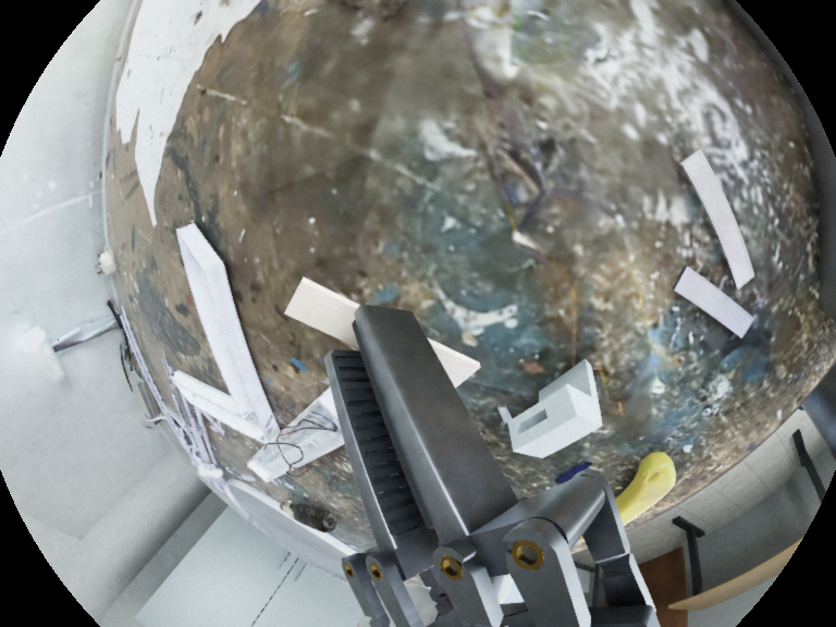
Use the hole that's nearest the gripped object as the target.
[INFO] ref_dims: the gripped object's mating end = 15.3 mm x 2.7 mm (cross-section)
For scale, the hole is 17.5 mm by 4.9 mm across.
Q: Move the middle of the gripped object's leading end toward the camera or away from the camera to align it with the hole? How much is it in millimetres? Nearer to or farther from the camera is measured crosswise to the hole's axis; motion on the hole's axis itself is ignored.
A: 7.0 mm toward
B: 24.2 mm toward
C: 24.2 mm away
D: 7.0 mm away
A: A
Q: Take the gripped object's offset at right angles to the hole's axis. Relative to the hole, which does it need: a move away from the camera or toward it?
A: toward
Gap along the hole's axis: 39.7 mm
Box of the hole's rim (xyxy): [516, 408, 547, 434]
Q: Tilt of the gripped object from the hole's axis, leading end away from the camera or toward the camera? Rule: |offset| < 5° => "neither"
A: neither
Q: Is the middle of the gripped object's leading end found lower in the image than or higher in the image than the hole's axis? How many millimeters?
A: Higher, 8.5 mm
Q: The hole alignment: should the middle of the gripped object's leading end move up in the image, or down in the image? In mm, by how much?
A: Down, 8.5 mm
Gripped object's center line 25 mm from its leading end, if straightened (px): [416, 352]
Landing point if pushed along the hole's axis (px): [528, 401]
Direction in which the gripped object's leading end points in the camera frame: [0.83, 0.43, 0.36]
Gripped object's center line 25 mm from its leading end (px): [416, 353]
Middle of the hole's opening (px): [531, 422]
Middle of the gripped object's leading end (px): [467, 375]
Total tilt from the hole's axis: 0°
